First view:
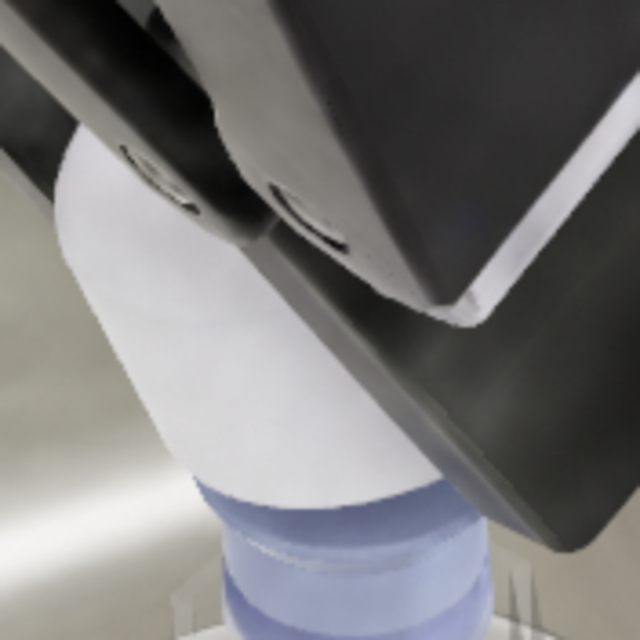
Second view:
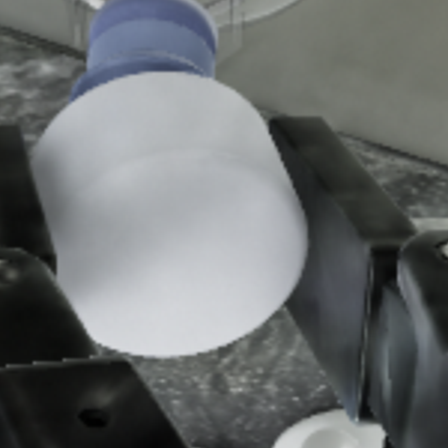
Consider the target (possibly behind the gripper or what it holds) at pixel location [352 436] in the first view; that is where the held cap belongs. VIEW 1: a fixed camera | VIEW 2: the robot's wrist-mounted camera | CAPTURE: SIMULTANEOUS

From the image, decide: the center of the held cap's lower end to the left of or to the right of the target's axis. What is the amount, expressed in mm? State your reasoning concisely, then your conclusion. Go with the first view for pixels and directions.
Leading end at [389, 322], target at [352, 436]
Gap along the axis ≈ 6.3 mm
Pushed straight on, it lands at [391, 396]
Its miss has a component of 41.0 px right
Scale that way ≈ 15.78 px/mm
Offset = 41.0 / 15.78 = 2.6 mm
Final answer: right, 2.6 mm
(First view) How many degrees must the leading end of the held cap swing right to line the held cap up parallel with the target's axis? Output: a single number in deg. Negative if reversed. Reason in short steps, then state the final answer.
Leading end at [389, 322]
10 mm back along its center line: [332, 209]
If it were straight, that would be at [386, 200]
The difference has a component of 54.6 px left
At about 16.32 px/mm, that's 54.6 / 16.32 = 3.3 mm
Its tail end leans asin(3.3 / 10) = 19° that way, so its leading end points right
Final answer: -19
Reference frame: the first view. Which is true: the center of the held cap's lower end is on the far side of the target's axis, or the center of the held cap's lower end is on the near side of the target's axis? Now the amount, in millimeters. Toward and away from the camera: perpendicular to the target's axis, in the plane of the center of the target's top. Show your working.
The first view: leading end at [389, 322], target at [352, 436]
The second view: leading end at [150, 174], target at [146, 115]
Let g be the gap along the axis, d the offset away from the first view's camera, and s the offset to the right in the first view
s ≈ 2.6 mm
In the first view it looks 7.1 mm out along the axis: 0.73 g + 0.68 d = 7.1
In the second view it looks 1.0 mm across the axis (right is positive): 0.74 d - 0.67 s = 1.0
Solving: g = 6.3 mm, d = 3.7 mm
Final answer: far side, 3.7 mm
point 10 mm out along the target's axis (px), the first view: [347, 318]
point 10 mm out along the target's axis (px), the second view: [142, 175]
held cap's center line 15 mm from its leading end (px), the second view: [174, 249]
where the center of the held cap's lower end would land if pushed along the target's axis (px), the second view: [152, 138]
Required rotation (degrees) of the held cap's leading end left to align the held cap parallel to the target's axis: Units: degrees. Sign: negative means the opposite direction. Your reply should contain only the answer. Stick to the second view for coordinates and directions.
-13
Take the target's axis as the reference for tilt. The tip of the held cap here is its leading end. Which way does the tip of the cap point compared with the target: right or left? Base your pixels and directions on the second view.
Left
